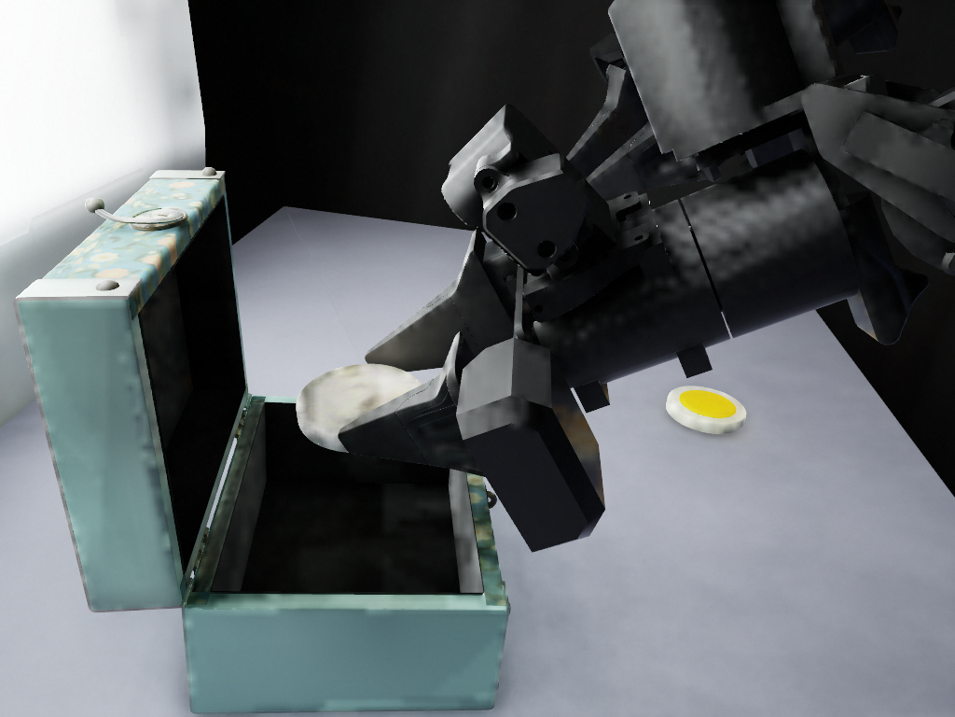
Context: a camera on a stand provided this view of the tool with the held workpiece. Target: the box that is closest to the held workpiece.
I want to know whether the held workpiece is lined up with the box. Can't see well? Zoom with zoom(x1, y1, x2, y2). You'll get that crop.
zoom(60, 177, 600, 717)
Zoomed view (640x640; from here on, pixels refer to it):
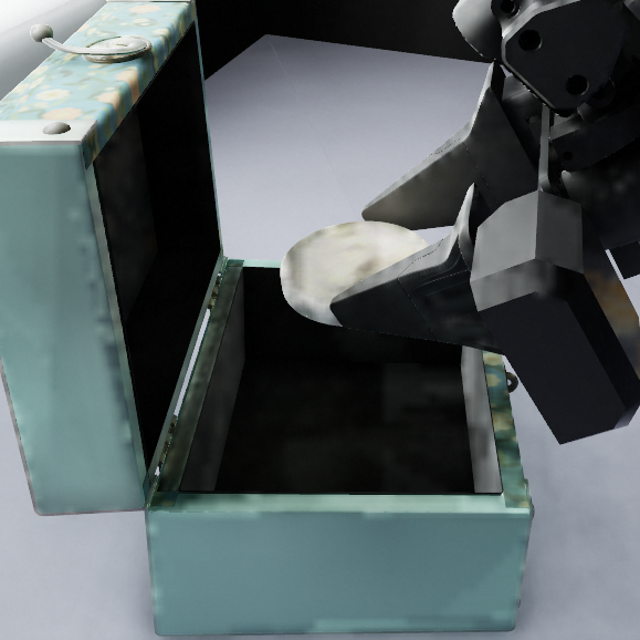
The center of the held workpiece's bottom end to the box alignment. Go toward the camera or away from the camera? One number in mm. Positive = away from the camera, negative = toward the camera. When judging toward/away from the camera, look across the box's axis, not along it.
-1.5
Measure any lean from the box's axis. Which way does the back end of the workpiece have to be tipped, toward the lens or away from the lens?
Away from the lens
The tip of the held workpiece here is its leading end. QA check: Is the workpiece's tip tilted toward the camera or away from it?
The tip is tilted 5° away from the camera.
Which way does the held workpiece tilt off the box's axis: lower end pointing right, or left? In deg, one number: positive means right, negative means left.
6
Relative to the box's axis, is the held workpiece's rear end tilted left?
yes
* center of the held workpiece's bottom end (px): (359, 280)
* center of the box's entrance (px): (352, 362)
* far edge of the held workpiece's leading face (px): (360, 239)
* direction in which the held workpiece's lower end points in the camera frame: [0.00, 0.85, 0.53]
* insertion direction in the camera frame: [-0.10, 0.89, 0.44]
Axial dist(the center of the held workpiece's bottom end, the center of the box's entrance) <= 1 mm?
no
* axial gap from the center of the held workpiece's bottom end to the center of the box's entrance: 36.1 mm
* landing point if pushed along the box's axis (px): (355, 360)
